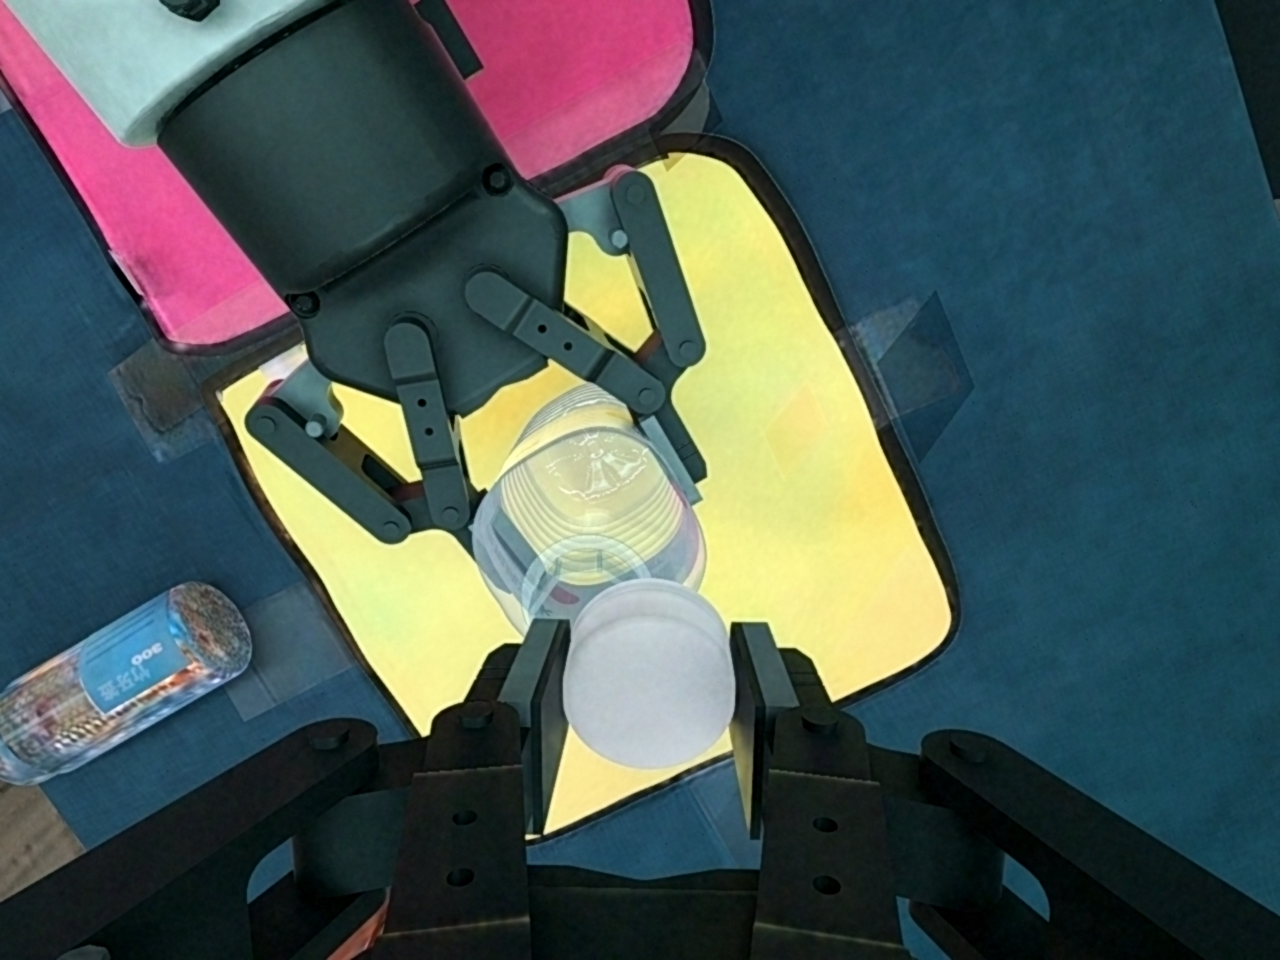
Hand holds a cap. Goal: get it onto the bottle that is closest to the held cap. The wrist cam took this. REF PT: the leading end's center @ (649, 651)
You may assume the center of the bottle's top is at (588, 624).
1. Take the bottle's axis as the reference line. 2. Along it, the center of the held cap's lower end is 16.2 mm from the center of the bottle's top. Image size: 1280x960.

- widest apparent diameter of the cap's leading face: 160 px
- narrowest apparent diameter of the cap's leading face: 141 px
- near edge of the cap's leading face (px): (647, 577)
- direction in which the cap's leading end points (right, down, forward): [0.02, -0.31, 0.95]
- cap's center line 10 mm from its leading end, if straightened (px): (652, 673)
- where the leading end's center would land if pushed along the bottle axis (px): (645, 620)
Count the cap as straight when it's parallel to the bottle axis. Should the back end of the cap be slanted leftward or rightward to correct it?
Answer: It should be slanted rightward.
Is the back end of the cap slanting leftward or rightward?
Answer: It slants leftward.
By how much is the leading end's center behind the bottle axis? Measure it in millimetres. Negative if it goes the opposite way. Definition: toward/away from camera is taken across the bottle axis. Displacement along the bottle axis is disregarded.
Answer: 0
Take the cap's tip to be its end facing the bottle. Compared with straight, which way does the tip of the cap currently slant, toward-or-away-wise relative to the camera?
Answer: Toward the camera
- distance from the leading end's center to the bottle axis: 13 mm
